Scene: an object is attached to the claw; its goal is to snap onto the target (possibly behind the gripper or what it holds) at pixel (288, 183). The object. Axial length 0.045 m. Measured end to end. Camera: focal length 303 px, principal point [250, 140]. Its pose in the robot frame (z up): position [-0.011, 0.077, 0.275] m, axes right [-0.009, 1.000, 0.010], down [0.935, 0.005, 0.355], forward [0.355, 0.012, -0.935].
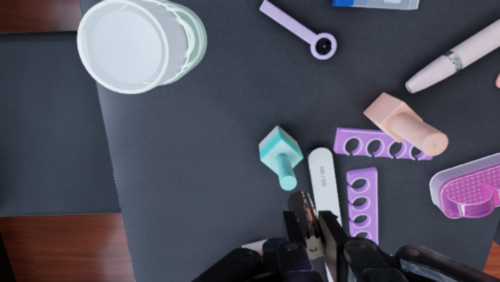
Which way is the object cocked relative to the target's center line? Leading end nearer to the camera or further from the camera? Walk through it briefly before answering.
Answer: Leading end at [299, 201]
30 mm back along its center line: [307, 230]
If it were straight, that would be at [308, 231]
The difference has a component of 1.2 px nearer to the camera
At about 1.53 px/mm, that's 1.2 / 1.53 = 0.8 mm
Its tail end leans asin(0.8 / 30) = 2° that way, so its leading end points further from the camera
Answer: further
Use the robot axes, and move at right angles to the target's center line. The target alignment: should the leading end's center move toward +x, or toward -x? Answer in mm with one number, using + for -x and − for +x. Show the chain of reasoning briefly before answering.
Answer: Move to the right ≈ -3.6 mm, along [-0.29, 0.96, 0.00]
Move further from the camera ≈ -0.4 mm, along [0.96, 0.29, 0.00]
x: -3.6 × -0.29 + -0.4 × 0.96 = 0.7 mm
Answer: -0.7
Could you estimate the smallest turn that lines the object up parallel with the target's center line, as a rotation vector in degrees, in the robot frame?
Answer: [0, 1, 0]
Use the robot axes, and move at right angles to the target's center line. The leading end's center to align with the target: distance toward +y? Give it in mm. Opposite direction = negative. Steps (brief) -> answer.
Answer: Move to the right ≈ -3.6 mm, along [-0.29, 0.96, 0.00]
Move further from the camera ≈ -0.4 mm, along [0.96, 0.29, 0.00]
y: -3.6 × 0.96 + -0.4 × 0.29 = -3.6 mm
Answer: -3.6
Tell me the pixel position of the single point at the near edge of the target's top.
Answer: [286, 175]
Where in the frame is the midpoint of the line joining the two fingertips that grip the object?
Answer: [306, 227]
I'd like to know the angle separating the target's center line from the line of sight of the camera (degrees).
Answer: 30°
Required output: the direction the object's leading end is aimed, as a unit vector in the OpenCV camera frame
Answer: [0.00, -0.33, 0.94]
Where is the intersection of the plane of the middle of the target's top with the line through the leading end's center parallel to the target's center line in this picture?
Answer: [293, 182]
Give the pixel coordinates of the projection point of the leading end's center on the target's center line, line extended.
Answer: [293, 202]
